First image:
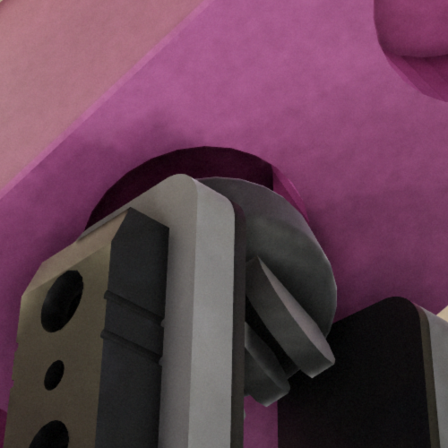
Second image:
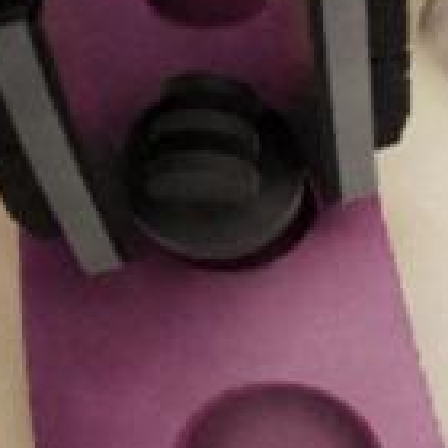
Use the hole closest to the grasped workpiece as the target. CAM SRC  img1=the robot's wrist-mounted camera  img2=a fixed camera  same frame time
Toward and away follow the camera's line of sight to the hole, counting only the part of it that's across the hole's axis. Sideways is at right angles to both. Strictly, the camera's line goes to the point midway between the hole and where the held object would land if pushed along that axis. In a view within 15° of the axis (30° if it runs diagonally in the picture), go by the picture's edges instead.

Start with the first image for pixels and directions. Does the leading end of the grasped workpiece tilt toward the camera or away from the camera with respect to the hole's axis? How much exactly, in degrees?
Toward, 1 degree
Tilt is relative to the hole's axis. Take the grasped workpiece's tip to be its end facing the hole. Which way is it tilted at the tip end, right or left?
right
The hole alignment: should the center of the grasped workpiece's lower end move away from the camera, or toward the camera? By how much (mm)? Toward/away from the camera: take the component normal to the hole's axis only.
Toward, 2 mm
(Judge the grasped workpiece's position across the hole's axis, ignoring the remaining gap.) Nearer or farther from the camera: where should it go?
nearer
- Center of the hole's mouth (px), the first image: (197, 250)
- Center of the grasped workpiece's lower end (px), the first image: (206, 269)
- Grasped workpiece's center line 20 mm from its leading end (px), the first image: (257, 381)
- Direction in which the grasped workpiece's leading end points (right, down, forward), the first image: [-0.25, -0.58, 0.78]
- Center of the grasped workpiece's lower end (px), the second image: (213, 183)
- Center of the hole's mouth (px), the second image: (227, 188)
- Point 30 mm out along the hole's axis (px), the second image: (208, 103)
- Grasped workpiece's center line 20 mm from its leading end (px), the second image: (199, 122)
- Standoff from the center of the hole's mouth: 1 mm
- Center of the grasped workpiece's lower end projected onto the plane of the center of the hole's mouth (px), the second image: (214, 185)
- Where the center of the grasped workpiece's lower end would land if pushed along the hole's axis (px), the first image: (203, 263)
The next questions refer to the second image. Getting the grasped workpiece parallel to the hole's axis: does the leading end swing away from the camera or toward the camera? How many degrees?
Away, 3 degrees
